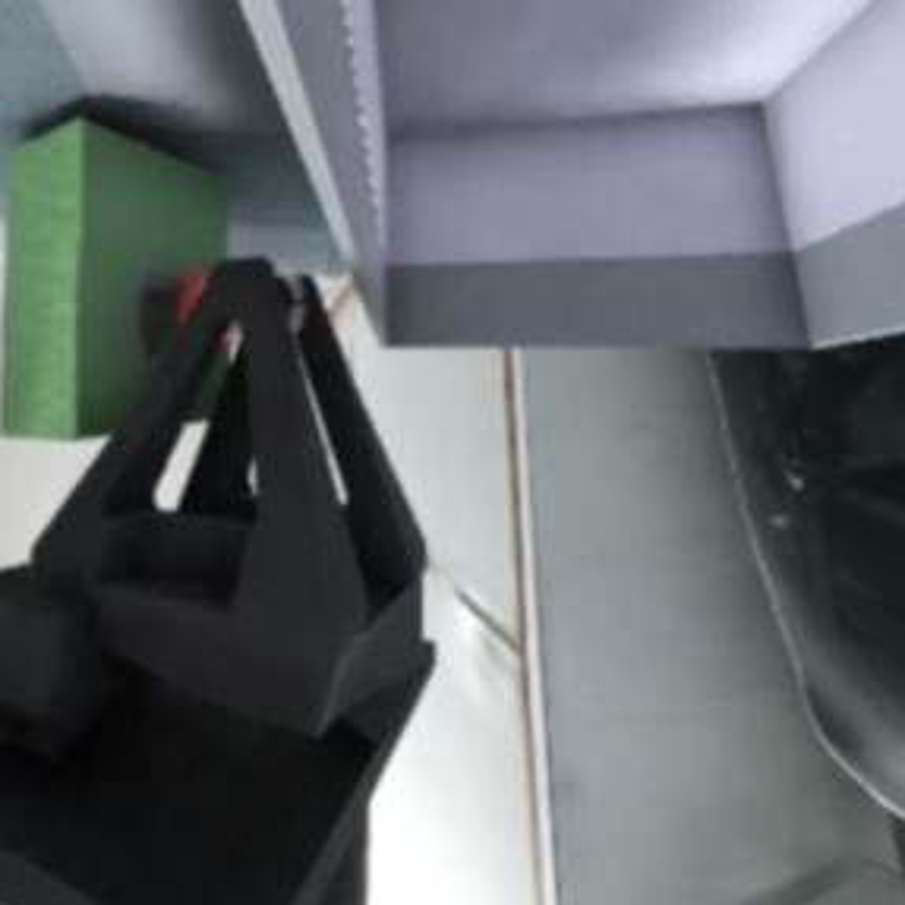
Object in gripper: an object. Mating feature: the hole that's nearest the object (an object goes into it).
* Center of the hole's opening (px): (171, 316)
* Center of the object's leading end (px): (204, 312)
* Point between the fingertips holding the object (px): (268, 269)
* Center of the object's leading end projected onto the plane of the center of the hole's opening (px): (156, 319)

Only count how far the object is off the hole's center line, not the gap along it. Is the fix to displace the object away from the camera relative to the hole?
Yes

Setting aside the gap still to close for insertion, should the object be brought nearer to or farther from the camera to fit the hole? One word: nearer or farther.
farther
